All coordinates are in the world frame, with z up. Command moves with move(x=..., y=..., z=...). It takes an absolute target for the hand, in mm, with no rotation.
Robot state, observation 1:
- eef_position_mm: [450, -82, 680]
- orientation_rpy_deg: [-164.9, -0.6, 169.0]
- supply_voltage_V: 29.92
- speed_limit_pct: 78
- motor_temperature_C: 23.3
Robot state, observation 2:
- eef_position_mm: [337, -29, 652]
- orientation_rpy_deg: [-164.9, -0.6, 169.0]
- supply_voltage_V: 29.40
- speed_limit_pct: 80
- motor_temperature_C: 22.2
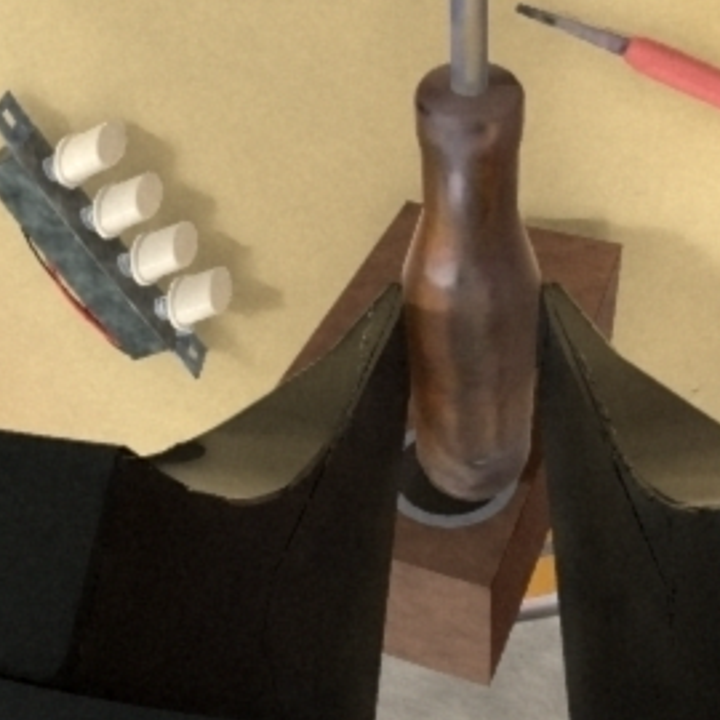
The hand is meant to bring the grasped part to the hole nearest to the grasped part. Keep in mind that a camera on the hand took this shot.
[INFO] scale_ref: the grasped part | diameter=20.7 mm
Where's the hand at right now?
[337, -29, 652]
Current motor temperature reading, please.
22.2 C
